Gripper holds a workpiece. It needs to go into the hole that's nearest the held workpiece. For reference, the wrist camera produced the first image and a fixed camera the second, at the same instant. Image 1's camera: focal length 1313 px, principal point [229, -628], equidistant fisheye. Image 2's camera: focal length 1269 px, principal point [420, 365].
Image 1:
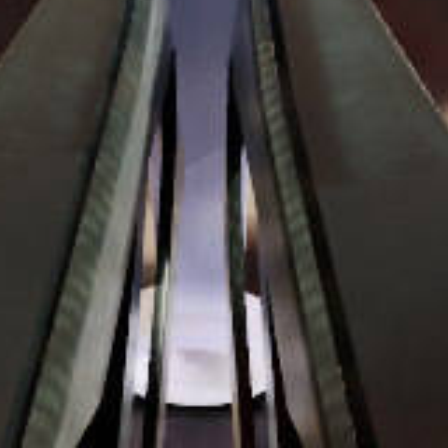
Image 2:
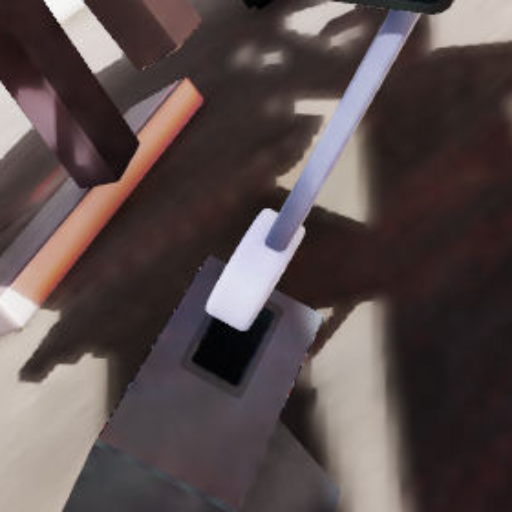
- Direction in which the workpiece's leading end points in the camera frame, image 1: [0.00, 0.94, 0.34]
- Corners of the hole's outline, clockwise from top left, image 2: [228, 287], [276, 312], [239, 387], [187, 360]
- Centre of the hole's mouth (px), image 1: [193, 379]
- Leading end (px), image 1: [196, 381]
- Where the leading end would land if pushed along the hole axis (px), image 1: [193, 393]
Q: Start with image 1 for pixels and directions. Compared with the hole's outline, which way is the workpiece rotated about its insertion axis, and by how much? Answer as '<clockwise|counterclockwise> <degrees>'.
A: clockwise 3
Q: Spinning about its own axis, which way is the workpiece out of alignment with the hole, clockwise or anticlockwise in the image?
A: It's out clockwise.
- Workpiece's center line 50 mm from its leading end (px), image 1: [189, 127]
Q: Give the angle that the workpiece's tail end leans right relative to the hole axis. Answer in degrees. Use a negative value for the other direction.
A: -7
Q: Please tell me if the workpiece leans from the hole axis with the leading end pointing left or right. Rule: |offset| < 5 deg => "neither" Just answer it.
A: Right
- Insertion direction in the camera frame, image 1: [-0.12, 0.93, 0.35]
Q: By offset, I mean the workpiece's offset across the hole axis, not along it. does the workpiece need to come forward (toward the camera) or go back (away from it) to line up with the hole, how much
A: back, 1.8 mm
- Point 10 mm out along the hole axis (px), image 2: [257, 291]
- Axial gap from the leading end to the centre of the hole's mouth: 3.4 mm
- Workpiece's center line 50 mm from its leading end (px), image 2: [384, 35]
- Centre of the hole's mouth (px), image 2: [234, 335]
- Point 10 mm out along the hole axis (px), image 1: [203, 342]
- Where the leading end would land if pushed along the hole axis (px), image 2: [222, 329]
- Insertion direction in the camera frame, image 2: [-0.45, 0.64, 0.62]
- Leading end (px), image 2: [230, 314]
